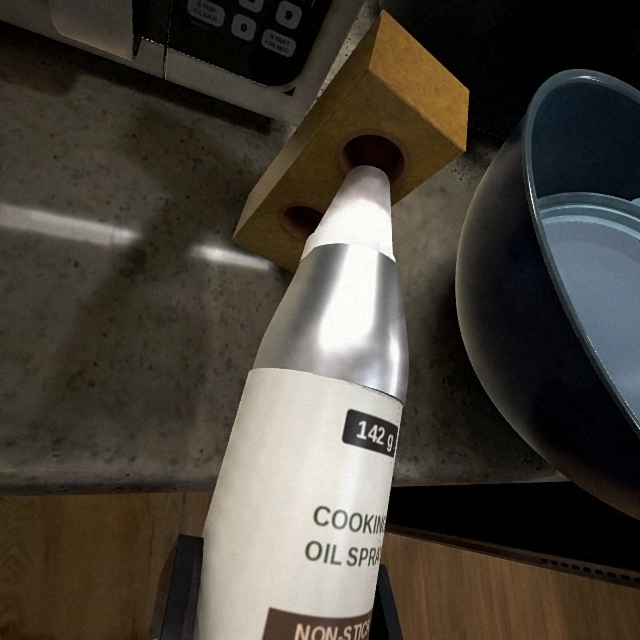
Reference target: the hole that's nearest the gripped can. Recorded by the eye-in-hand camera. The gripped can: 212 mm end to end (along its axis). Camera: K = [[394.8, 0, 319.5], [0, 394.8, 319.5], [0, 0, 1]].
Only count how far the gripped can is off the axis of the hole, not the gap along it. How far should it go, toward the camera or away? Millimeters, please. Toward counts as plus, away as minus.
+1.9 mm
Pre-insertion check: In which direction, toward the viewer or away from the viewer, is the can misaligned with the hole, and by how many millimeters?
Away from the viewer, 1.9 mm
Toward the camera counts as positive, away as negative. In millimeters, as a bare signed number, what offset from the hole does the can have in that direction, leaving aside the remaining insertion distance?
-1.9
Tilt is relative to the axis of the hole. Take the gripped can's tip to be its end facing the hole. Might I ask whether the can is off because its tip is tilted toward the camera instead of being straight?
Yes
